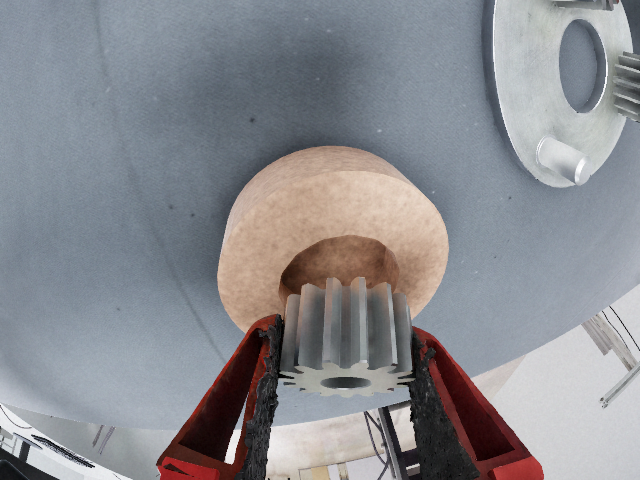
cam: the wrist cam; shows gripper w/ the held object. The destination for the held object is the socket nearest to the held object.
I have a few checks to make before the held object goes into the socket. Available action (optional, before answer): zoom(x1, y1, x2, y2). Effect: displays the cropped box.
zoom(240, 210, 470, 440)
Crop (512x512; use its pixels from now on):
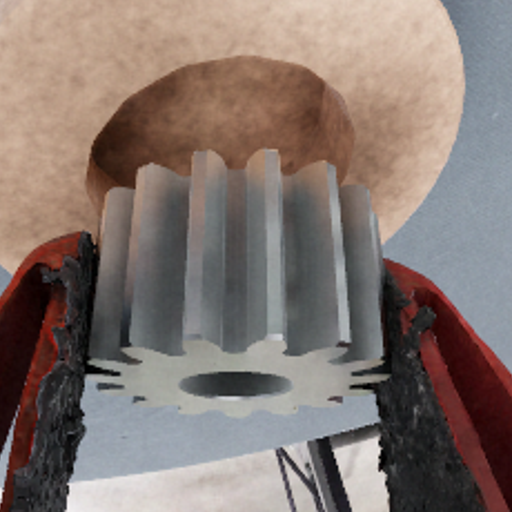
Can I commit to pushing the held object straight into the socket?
Not yet. Swing the held object's rear end 15° right and 10° closer to the camera, pivoting on its leading end. Move the held object 0.0024 m closer to the camera. Then guide it straight in.
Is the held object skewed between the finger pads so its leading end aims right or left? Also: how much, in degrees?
0°
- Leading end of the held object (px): (238, 225)
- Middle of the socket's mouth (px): (224, 172)
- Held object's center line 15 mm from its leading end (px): (237, 317)
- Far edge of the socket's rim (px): (249, 253)
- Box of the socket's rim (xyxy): [85, 57, 354, 261]
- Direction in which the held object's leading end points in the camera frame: [0.06, -0.73, 0.68]
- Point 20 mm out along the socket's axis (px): (254, 268)
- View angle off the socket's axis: 45°
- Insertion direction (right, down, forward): [-0.16, -0.55, 0.82]
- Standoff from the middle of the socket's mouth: 0.0096 m
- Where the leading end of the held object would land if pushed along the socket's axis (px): (224, 183)
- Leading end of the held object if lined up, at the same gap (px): (238, 215)
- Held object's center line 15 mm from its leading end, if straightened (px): (262, 304)
